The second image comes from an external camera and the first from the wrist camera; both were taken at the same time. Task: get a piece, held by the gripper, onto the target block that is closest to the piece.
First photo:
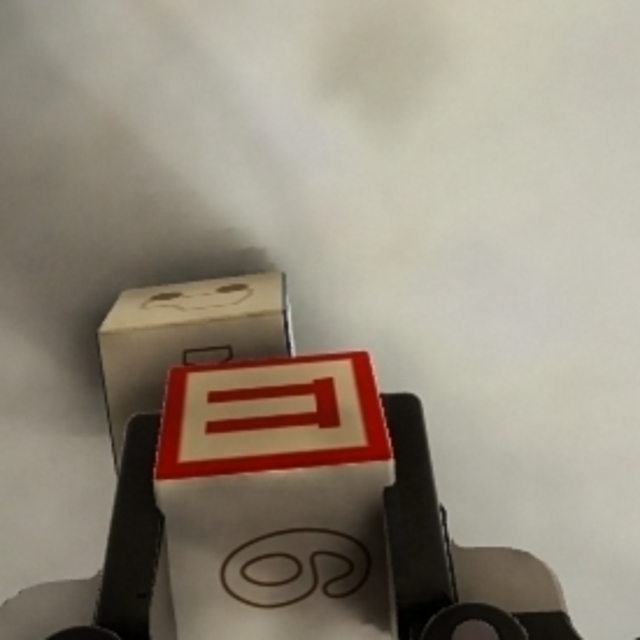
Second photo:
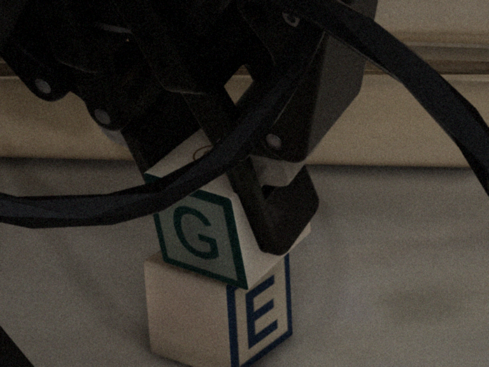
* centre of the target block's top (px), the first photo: (202, 412)
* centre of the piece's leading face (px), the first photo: (276, 444)
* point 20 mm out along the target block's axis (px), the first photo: (192, 460)
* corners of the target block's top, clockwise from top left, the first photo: (92, 331), (286, 307), (309, 492), (119, 516)
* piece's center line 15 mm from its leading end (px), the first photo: (279, 501)
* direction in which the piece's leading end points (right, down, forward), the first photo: [-0.07, -0.31, 0.95]
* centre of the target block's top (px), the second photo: (216, 251)
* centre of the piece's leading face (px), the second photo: (237, 247)
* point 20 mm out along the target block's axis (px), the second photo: (211, 186)
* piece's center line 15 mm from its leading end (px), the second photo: (228, 202)
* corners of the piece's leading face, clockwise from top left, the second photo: (162, 263), (228, 205), (313, 231), (247, 292)
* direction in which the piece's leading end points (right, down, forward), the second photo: [0.16, 0.82, 0.55]
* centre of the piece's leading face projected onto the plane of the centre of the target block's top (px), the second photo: (238, 266)
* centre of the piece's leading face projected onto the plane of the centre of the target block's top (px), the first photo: (276, 431)

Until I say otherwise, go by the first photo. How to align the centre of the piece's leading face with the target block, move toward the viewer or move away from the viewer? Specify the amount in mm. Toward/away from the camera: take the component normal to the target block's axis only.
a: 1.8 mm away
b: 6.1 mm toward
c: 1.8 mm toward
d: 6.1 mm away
c

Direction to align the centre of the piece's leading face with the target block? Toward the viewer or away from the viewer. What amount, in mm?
1.8 mm toward

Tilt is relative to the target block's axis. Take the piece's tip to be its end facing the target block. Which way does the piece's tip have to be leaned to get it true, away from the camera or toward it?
Away

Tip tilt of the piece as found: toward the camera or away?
As found, the tip is tilted 11° toward the camera.

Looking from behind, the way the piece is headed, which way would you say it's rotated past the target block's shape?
Clockwise.

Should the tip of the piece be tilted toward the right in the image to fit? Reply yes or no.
yes

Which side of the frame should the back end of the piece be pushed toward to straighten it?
Left

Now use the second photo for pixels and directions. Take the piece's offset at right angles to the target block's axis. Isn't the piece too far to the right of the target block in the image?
Yes

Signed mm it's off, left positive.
-6.1 mm
